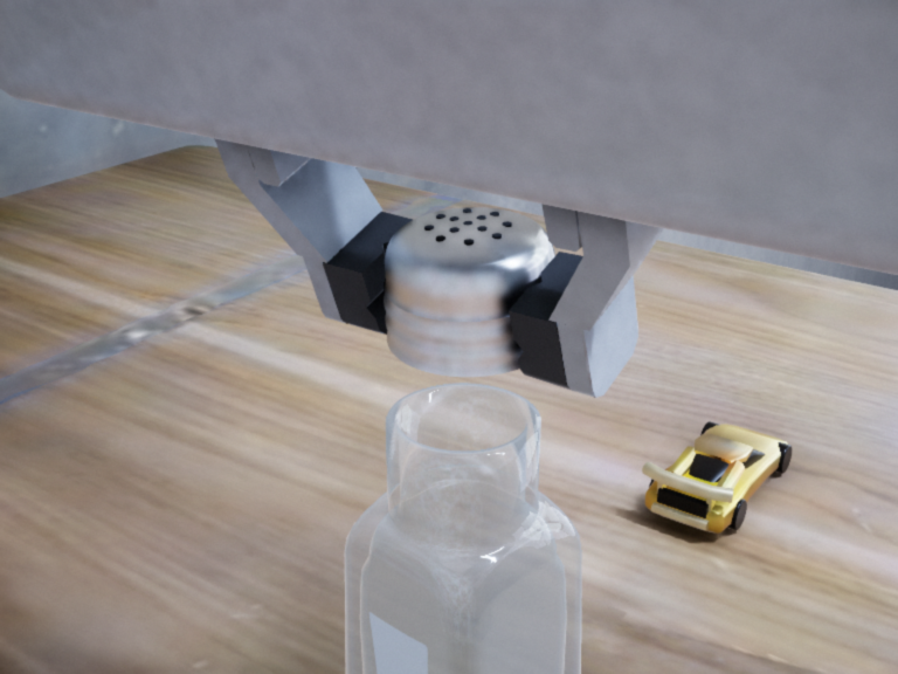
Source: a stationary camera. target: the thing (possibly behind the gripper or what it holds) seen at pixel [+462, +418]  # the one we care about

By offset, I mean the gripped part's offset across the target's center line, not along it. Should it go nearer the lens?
Yes

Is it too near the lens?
No

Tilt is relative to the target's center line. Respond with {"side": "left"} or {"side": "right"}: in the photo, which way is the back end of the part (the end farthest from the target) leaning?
{"side": "left"}

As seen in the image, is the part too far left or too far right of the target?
Too far right

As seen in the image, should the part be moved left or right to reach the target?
Left

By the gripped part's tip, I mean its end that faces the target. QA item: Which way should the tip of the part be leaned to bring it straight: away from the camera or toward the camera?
The tip should be leaned 4° toward the camera.
